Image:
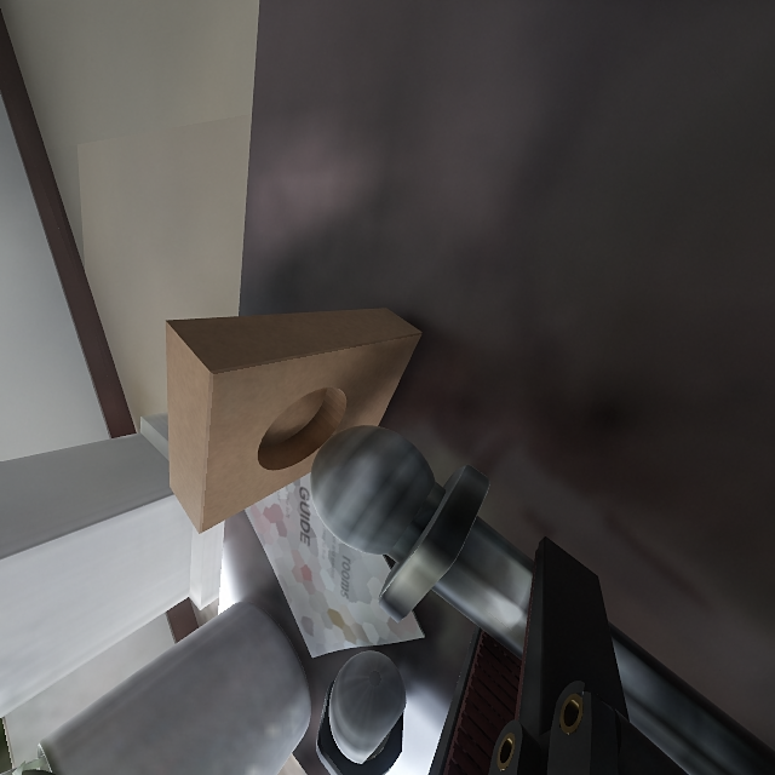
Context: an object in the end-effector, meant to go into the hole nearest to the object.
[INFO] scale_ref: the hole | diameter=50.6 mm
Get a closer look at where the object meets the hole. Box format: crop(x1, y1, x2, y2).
crop(130, 300, 580, 750)
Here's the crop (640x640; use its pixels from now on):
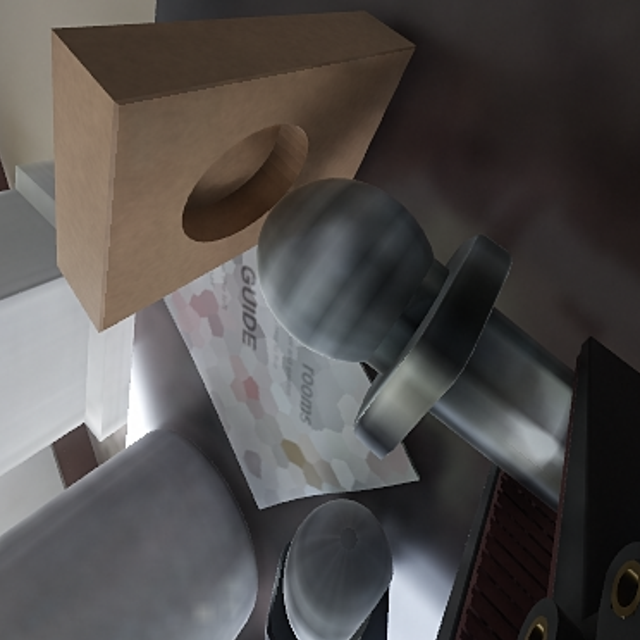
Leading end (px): (277, 208)
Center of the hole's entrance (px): (251, 184)
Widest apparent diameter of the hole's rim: 157 px
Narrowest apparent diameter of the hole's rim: 72 px
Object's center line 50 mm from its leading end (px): (393, 301)
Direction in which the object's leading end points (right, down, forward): [-0.80, -0.55, 0.25]
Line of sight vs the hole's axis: 62°
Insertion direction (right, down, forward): [-0.71, -0.58, 0.39]
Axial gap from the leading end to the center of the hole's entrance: 9.1 mm
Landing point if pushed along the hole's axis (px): (261, 192)
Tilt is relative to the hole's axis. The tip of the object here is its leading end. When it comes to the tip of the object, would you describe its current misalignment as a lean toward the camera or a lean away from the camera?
Toward
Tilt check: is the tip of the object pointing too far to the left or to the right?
left
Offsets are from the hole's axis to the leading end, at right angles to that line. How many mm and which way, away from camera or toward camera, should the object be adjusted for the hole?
9.1 mm toward the camera.
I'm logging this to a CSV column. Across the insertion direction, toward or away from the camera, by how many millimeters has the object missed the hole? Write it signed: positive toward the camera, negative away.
-9.1
